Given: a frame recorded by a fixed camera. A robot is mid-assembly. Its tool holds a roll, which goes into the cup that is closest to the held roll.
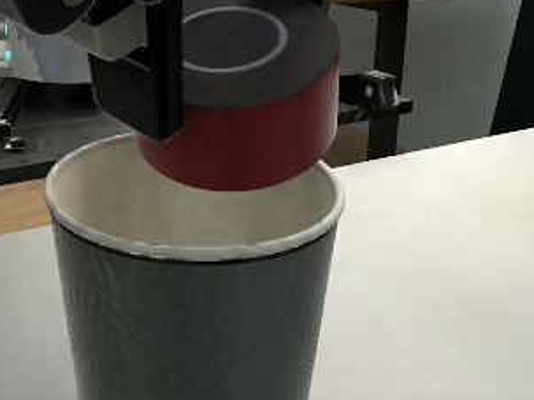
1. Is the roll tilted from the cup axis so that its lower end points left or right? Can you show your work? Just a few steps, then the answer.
Lower end at [233, 118]
20 mm back along its center line: [228, 56]
If it were straight, that would be at [235, 44]
The difference has a component of 7.7 px left
At about 4.02 px/mm, that's 7.7 / 4.02 = 1.9 mm
Its tail end leans asin(1.9 / 20) = 5° that way, so its lower end points right
Final answer: right
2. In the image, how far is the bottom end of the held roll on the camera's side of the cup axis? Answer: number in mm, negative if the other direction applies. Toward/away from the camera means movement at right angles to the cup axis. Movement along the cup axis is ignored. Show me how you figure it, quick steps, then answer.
Lower end at [233, 118], cup at [192, 177]
Gap along the axis ≈ 24.2 mm
Pushed straight in, it lands at [231, 202]
Its miss has a component of 23.5 px toward the camera
Scale that way ≈ 1.49 px/mm
Offset = 23.5 / 1.49 = 15.8 mm
Final answer: +15.8
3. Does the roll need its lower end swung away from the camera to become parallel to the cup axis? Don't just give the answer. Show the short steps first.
If it were straight, the roll would be seen about 72° from end-on
It's seen about 50° from end-on
Its tail end leans 72 - 50 = 22° toward the camera, so its lower end points away from the camera
Final answer: no
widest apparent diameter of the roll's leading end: 203 px
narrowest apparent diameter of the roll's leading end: 132 px
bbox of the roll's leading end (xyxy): [133, 61, 336, 192]
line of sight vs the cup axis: 66 degrees
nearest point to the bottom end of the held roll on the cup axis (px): [192, 100]
